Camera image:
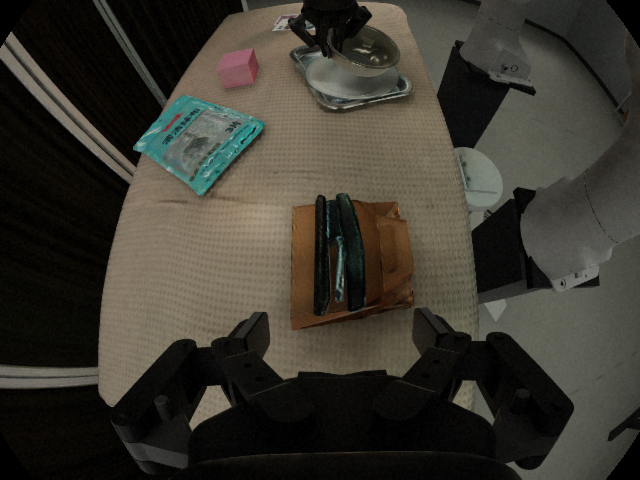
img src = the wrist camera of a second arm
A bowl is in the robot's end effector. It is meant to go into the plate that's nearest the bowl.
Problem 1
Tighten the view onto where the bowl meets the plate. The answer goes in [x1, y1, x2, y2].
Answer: [230, 0, 430, 200]
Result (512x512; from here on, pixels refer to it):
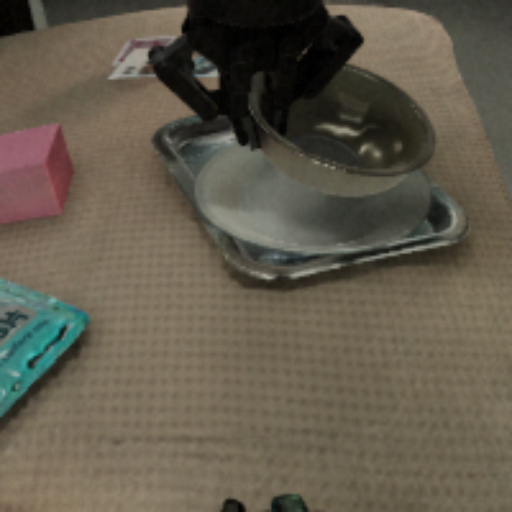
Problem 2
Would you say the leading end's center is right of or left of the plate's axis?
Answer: right
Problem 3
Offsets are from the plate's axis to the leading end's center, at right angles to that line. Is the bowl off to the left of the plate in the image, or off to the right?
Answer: It's off to the right.
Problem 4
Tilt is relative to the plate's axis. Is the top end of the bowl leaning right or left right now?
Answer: Right
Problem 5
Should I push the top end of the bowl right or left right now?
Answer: Left
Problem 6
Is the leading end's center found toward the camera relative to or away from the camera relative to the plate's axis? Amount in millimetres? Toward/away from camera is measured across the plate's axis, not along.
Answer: Can't tell exactly from this view: probably between 14.0 mm toward and 3.0 mm away. I'd look again from closer, or from another side.
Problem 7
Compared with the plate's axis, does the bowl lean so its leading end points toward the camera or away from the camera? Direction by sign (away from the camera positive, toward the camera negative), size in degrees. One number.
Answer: 9
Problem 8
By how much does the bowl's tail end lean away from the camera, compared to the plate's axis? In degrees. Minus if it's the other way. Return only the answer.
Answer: -9
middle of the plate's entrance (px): x=313, y=182
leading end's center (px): x=324, y=160
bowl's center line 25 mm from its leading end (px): x=333, y=137
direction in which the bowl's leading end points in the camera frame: [-0.15, 0.14, 0.98]
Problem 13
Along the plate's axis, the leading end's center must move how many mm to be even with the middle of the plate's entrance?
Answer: Unclear from this far: about 13 to 69 mm. A closer look would help.
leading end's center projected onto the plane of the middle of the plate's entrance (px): x=323, y=186
